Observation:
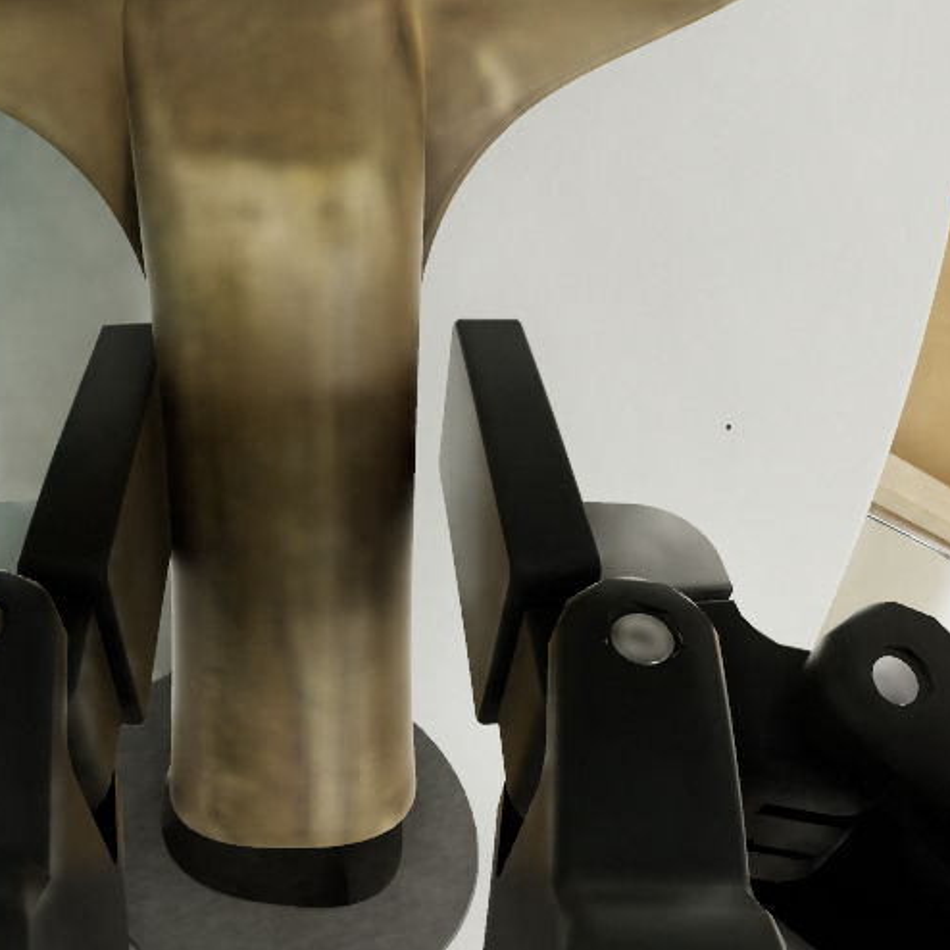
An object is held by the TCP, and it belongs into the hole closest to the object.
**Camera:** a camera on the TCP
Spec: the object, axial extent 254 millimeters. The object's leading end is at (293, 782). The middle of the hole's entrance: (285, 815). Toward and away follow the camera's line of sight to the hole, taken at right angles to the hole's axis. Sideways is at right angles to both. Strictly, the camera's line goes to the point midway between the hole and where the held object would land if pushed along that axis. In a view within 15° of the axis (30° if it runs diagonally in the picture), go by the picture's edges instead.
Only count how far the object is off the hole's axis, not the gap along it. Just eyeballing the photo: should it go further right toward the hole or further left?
It should go further right.

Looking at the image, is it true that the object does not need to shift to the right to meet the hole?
No

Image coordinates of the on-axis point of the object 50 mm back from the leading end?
(286, 458)

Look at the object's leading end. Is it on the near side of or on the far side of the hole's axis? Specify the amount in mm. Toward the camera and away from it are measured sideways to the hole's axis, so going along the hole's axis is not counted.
far side, 1.5 mm

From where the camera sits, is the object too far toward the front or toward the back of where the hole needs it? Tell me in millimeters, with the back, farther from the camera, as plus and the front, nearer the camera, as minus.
+1.5 mm

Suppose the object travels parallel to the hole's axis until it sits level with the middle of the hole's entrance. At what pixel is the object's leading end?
(282, 804)

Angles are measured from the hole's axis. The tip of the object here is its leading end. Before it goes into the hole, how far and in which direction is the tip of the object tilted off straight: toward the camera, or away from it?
5.1° toward the camera

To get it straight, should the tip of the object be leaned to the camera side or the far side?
Lean it 5.1° to the far side.

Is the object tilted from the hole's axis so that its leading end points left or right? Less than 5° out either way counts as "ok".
right

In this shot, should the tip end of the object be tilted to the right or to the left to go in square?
It should be tilted to the left.

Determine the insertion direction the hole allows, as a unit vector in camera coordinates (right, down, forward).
[-0.21, 0.79, 0.57]

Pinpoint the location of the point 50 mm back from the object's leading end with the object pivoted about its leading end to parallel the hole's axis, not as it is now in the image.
(412, 516)
